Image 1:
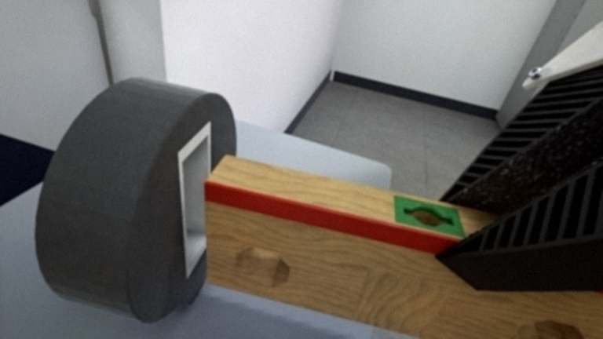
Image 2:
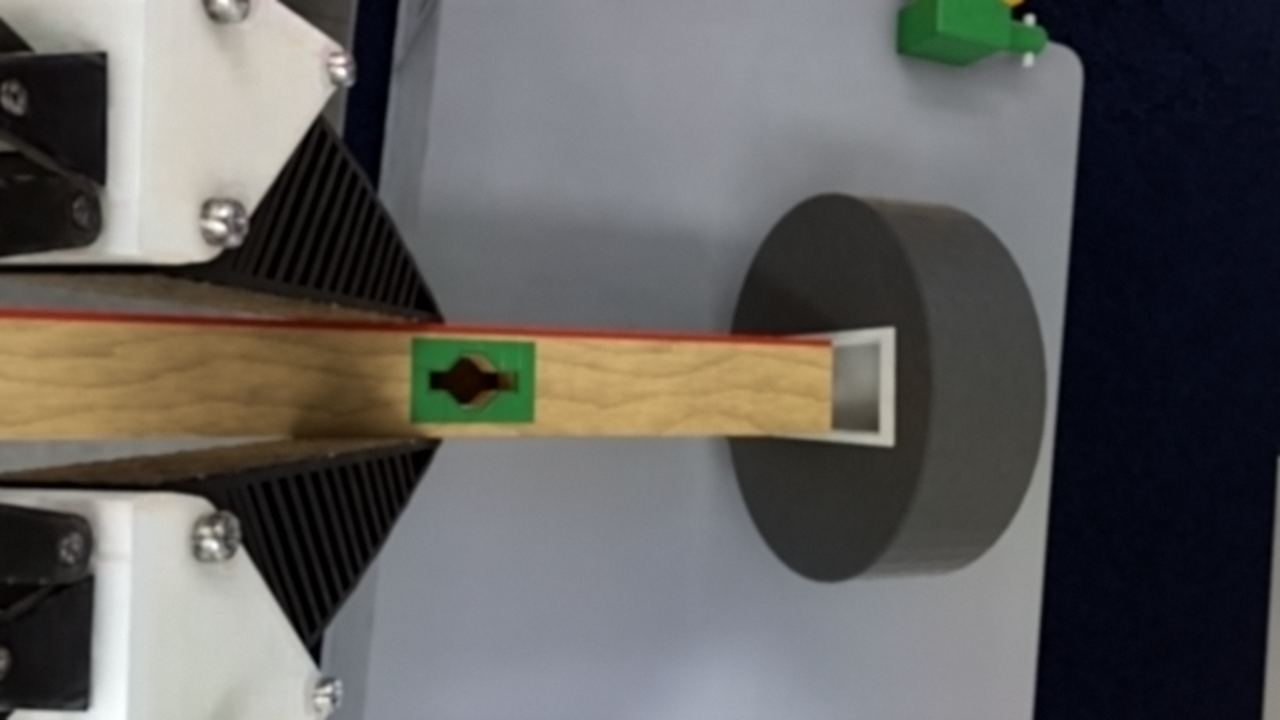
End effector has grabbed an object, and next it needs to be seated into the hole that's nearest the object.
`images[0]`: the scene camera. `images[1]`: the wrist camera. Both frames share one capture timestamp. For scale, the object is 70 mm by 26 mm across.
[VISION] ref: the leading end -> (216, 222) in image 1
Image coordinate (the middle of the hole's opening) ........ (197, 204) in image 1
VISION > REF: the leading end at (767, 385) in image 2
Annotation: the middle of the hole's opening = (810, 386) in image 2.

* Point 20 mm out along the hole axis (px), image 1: (234, 214)
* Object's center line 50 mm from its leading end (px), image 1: (307, 244)
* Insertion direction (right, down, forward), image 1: [-0.97, -0.23, 0.08]
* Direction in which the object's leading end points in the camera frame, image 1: [-0.97, -0.21, 0.09]
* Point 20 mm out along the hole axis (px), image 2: (752, 385)
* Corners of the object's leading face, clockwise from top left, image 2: (714, 345), (832, 339), (831, 434), (713, 422)
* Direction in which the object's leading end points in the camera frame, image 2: [0.92, 0.02, 0.40]
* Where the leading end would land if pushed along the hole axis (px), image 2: (795, 386)
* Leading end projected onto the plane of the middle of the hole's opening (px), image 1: (198, 217)

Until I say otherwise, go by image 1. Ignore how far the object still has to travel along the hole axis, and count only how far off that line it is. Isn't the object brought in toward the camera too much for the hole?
No

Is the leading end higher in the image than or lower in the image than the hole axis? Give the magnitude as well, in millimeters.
Lower, 6.3 mm

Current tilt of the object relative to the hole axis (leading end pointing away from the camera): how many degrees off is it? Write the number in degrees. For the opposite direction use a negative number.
1

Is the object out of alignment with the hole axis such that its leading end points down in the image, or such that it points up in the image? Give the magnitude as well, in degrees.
Down, 1°
